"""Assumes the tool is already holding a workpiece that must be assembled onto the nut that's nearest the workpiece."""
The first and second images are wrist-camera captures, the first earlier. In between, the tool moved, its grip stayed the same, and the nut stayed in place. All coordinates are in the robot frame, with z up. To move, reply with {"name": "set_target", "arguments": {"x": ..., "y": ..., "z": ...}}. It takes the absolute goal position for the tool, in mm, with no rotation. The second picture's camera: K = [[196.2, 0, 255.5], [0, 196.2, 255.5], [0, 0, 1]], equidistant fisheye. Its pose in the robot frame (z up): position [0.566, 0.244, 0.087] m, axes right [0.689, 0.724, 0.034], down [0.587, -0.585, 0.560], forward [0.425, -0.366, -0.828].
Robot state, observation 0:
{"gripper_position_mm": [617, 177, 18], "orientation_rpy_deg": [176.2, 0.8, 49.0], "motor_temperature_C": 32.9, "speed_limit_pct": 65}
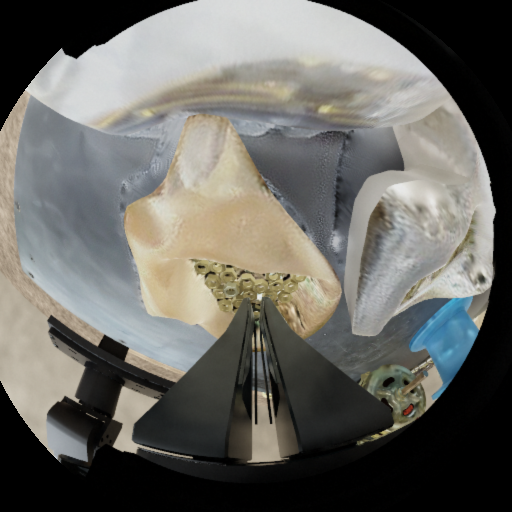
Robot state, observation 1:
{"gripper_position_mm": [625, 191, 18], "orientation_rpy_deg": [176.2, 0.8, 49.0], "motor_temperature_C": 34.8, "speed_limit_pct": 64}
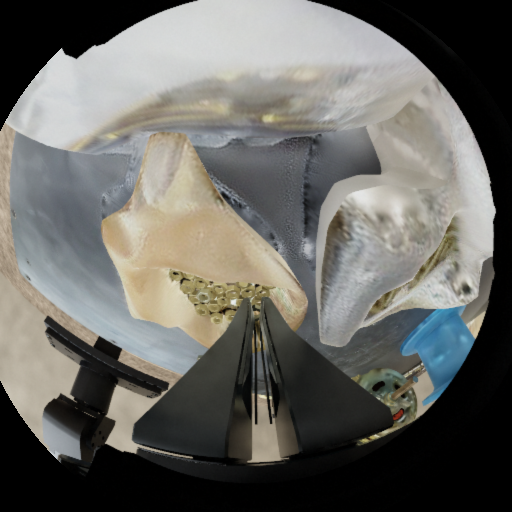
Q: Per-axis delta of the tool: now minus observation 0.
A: [8, 14, 0]

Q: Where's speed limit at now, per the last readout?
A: 64%

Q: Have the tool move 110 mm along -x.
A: {"name": "set_target", "arguments": {"x": 515, "y": 191, "z": 18}}
